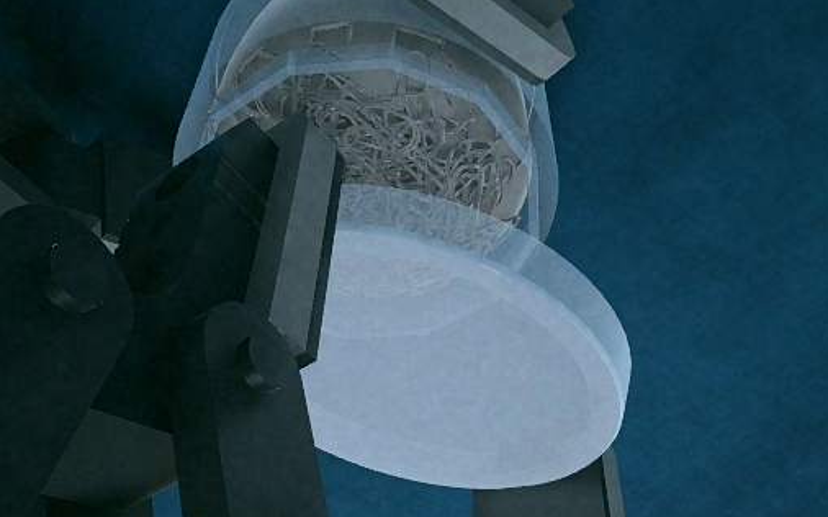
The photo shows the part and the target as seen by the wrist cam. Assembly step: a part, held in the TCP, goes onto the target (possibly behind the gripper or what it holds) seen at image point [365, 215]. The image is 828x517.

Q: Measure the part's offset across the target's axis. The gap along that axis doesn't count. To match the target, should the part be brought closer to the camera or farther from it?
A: Closer
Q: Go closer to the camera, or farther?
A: Closer.
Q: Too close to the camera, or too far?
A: Too far.
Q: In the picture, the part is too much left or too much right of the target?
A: Too much right
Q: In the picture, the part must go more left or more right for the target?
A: More left
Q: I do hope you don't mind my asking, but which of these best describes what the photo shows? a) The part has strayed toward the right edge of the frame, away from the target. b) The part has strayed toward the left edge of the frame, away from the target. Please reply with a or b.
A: a
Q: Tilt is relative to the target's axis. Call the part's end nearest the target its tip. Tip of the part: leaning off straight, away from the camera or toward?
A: Toward
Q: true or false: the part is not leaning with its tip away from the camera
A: true
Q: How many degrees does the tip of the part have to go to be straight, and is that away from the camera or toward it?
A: 11°, away from the camera
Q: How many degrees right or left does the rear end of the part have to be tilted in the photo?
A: 13° right.
